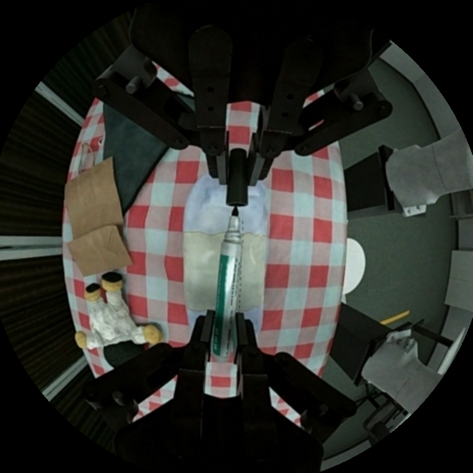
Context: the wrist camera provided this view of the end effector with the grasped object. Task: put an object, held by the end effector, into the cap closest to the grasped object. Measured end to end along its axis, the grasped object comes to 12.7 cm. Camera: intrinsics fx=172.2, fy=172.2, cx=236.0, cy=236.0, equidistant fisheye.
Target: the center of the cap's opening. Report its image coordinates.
[236, 204]
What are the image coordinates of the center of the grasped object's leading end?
[235, 206]
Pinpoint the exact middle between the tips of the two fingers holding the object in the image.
[224, 325]
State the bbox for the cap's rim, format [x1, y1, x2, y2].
[228, 203, 245, 206]
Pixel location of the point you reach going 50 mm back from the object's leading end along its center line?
[229, 274]
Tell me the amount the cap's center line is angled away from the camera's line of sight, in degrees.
79°
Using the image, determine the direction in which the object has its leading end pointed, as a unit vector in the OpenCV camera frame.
[0.10, -0.99, 0.03]
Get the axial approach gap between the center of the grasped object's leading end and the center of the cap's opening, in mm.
1.0 mm
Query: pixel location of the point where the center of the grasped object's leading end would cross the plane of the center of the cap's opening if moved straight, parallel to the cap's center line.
[235, 205]
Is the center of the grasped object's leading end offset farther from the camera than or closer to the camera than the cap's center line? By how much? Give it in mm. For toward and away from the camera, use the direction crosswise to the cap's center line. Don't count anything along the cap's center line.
Hard to tell from this view: probably between 7.0 mm closer and 10.0 mm farther. I'd look again from closer, or from another side.
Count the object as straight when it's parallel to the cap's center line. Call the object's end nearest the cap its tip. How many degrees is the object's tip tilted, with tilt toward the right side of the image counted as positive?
4°
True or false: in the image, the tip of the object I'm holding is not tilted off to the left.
True
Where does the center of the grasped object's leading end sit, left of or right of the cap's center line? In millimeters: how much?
left, 0.7 mm
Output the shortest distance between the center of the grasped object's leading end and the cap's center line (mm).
2.0 mm
